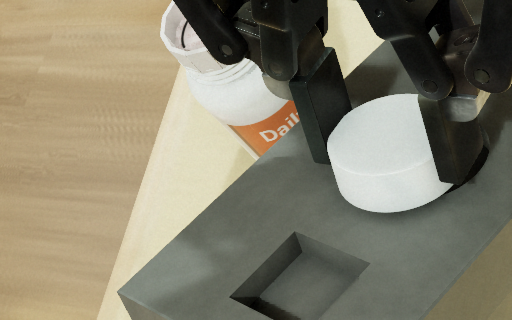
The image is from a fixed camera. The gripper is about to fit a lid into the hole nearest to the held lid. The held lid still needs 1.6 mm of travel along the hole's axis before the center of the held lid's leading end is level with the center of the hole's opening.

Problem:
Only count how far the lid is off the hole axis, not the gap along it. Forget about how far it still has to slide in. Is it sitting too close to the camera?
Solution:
Yes
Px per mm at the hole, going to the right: 2.9
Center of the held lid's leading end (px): [400, 169]
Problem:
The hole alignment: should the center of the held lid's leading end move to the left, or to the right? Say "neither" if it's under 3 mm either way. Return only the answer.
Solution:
Right
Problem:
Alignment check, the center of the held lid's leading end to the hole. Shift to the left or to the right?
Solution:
Right
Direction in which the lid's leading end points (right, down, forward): [0.28, 0.76, 0.58]
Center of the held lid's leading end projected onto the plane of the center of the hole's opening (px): [401, 173]
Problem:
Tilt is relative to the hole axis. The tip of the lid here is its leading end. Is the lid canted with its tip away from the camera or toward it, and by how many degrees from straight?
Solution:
Tip toward the camera, 2°
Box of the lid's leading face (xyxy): [338, 130, 463, 213]
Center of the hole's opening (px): [421, 154]
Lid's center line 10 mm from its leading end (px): [393, 147]
